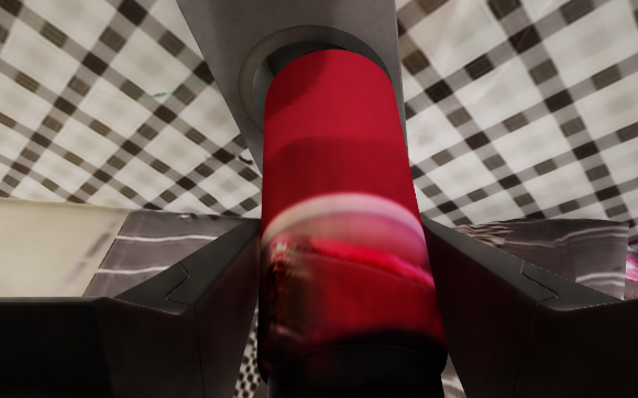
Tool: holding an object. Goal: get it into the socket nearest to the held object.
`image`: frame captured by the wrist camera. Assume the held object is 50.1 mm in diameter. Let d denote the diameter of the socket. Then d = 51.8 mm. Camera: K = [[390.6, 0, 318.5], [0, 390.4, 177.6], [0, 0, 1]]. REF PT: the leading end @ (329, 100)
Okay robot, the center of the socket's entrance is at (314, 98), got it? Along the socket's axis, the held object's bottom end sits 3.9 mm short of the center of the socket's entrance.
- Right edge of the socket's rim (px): (376, 108)
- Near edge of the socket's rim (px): (322, 41)
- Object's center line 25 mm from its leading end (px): (332, 138)
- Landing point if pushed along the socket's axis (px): (329, 94)
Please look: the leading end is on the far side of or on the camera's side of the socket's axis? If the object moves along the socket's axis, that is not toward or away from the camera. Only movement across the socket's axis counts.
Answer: Camera's side
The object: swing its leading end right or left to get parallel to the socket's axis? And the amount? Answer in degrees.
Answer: 6.3 deg right
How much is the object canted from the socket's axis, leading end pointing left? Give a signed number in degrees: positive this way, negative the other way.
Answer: 6.3
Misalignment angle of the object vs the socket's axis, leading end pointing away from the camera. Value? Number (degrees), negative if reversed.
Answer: 5.5
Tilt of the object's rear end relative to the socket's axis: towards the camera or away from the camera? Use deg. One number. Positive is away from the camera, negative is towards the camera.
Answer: -5.5
